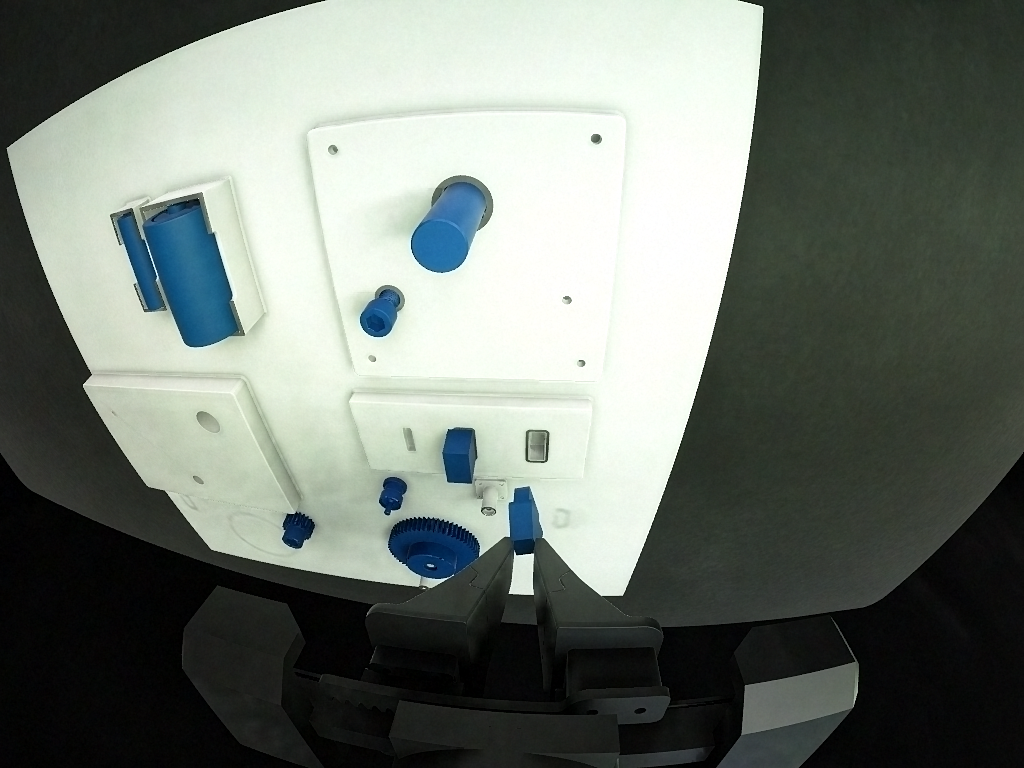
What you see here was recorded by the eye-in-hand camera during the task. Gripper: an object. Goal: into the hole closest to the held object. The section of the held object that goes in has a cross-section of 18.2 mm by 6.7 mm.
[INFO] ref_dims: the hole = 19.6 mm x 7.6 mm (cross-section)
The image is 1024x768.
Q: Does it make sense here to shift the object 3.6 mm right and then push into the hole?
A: No. Swing the object's back end 8° away from the camera, pivoting on its leading end. Twist it 15° clockwise, as seen from its back end. Then make that move, and slide it straight in.

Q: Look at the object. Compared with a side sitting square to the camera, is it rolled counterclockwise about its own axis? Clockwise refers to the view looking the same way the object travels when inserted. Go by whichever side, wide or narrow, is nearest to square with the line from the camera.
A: yes

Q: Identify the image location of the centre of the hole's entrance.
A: (537, 446)

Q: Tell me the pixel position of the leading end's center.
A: (527, 501)

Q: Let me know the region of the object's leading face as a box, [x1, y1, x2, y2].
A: [514, 486, 539, 516]

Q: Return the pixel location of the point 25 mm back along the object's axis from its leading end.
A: (524, 545)

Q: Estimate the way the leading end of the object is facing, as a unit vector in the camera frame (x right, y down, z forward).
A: [0.06, -0.51, 0.86]

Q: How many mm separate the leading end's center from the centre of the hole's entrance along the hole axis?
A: 33.6 mm

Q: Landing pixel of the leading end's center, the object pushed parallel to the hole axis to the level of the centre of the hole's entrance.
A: (529, 446)

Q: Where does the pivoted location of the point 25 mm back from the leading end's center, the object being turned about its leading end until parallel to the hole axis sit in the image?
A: (524, 550)
